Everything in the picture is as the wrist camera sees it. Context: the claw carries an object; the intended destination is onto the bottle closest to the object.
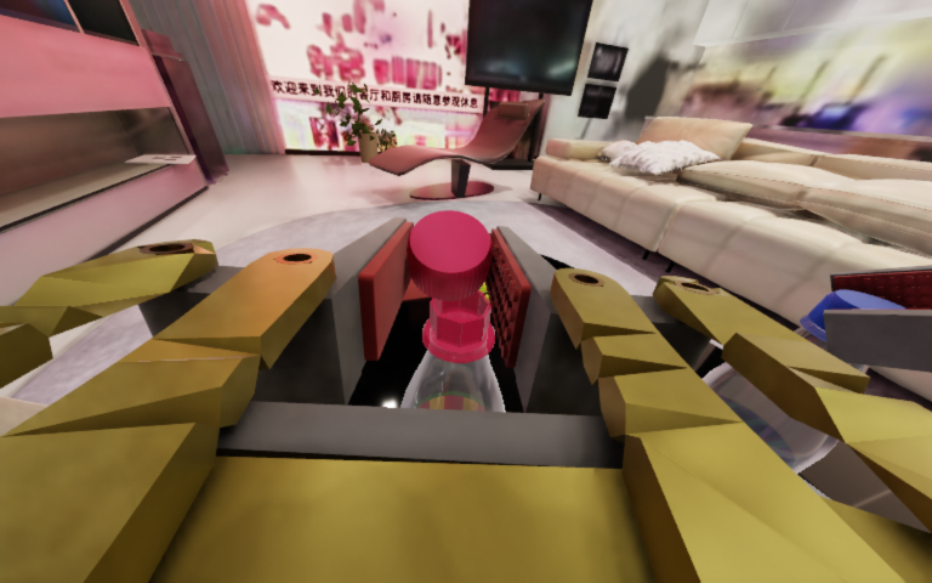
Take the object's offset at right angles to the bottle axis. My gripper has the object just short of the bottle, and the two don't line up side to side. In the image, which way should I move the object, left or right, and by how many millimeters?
Right, 5.5 mm

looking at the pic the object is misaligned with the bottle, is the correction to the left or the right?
to the right

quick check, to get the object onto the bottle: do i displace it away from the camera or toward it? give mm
toward the camera, 4.9 mm

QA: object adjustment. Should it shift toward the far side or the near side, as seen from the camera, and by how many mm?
Near side, 4.9 mm

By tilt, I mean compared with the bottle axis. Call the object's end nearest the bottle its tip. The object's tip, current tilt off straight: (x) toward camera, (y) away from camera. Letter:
y

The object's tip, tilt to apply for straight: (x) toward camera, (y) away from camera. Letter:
x
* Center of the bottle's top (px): (461, 302)
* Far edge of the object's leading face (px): (451, 236)
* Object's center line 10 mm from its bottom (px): (449, 250)
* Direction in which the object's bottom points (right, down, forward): [-0.08, 0.50, 0.86]
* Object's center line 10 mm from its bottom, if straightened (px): (450, 242)
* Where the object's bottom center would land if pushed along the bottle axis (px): (448, 295)
